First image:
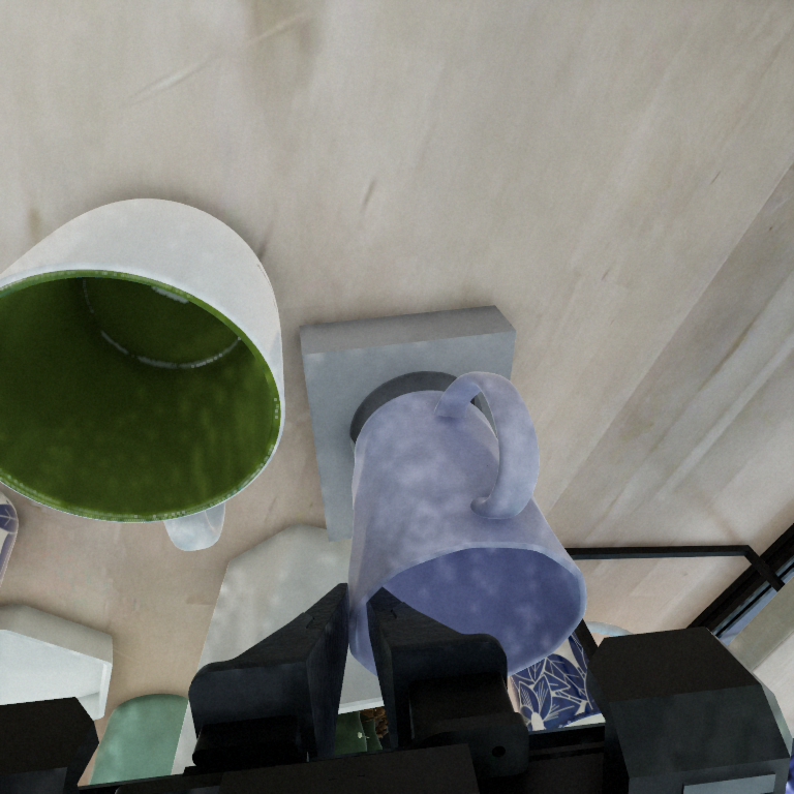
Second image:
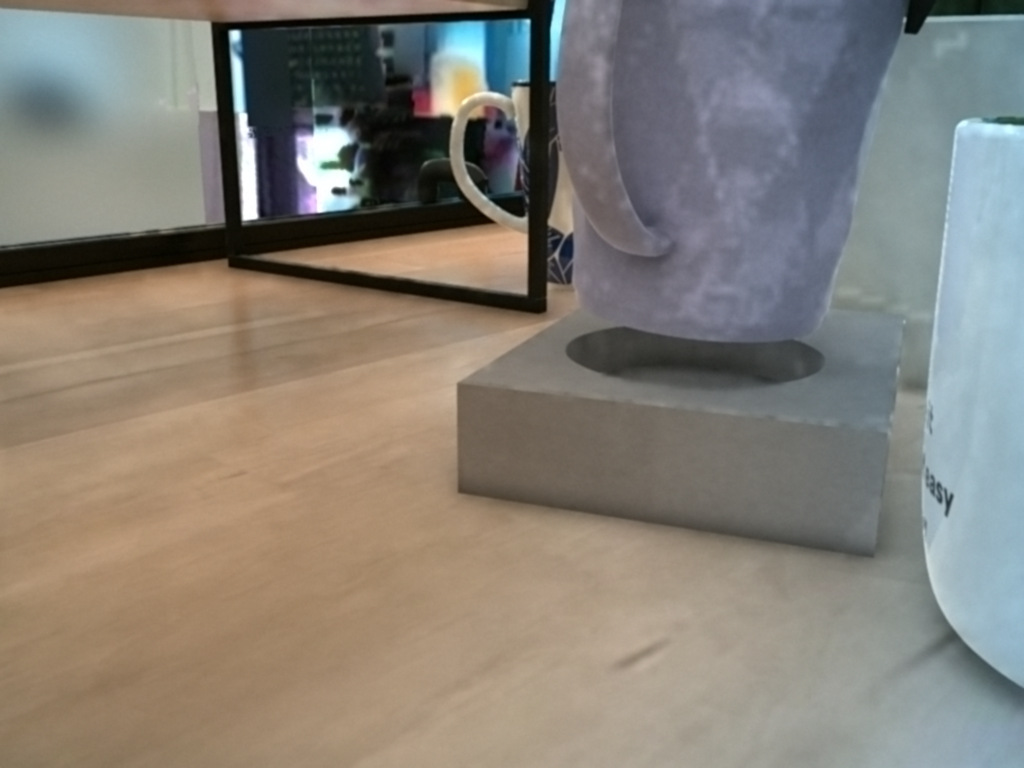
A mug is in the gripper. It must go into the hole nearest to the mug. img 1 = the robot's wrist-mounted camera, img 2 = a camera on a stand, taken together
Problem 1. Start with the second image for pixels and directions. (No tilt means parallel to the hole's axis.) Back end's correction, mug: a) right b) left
b
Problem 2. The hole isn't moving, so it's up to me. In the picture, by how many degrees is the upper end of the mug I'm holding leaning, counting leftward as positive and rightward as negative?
-4°
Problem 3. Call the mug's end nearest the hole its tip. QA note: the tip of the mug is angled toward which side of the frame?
Left
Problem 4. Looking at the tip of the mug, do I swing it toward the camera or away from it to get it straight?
Toward
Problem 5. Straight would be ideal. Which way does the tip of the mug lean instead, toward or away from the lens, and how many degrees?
Away from the lens, 2°
